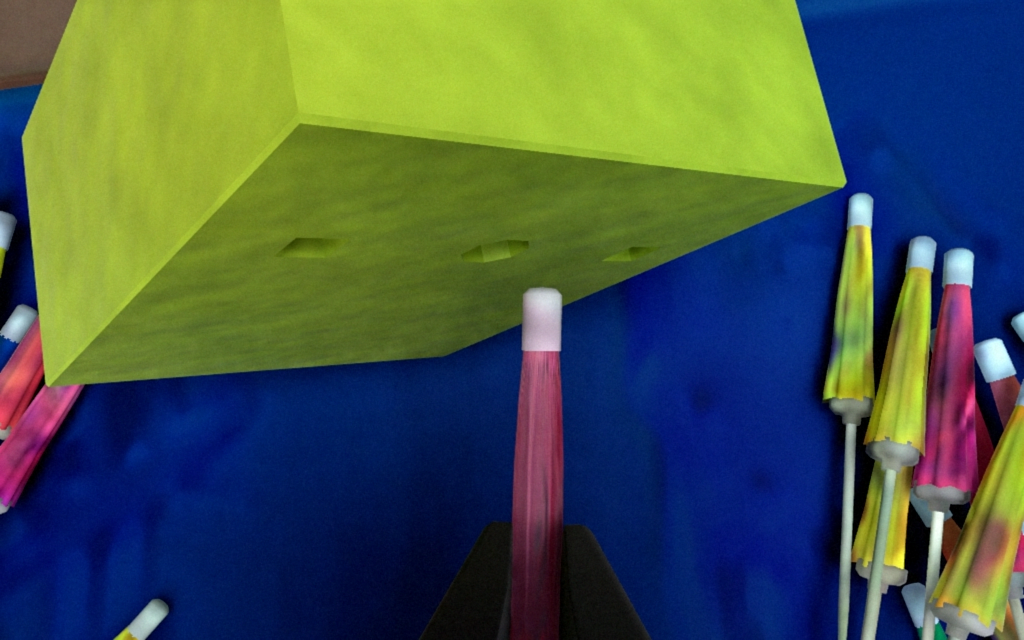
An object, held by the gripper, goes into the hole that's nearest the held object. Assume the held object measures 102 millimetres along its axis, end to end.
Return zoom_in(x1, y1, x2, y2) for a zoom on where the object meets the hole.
zoom_in(340, 100, 730, 490)
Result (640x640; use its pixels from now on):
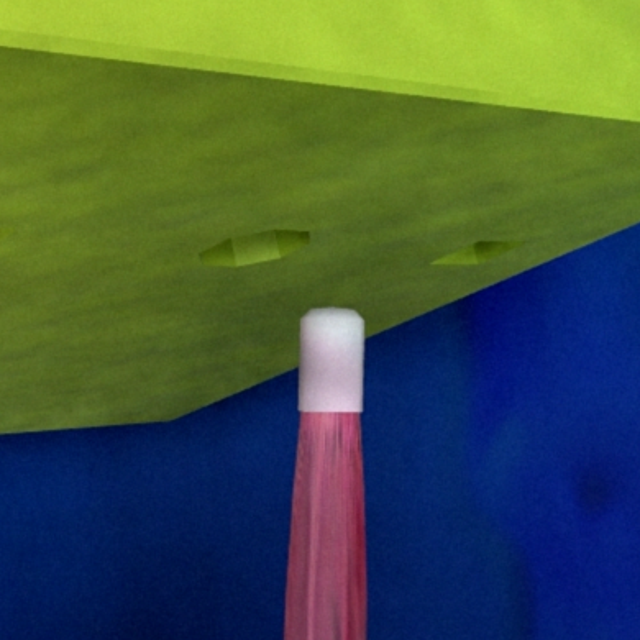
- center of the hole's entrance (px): (255, 248)
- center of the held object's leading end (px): (332, 307)
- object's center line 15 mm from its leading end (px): (328, 495)
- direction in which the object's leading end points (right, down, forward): [0.02, -1.00, 0.01]
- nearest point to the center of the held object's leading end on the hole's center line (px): (270, 325)
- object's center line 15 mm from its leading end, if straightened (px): (371, 491)
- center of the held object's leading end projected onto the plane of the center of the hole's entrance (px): (316, 228)

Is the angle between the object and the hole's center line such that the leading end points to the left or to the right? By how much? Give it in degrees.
13° right

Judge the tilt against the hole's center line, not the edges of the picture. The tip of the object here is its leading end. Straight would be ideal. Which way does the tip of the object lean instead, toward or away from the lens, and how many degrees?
Toward the lens, 10°

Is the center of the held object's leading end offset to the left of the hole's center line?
no
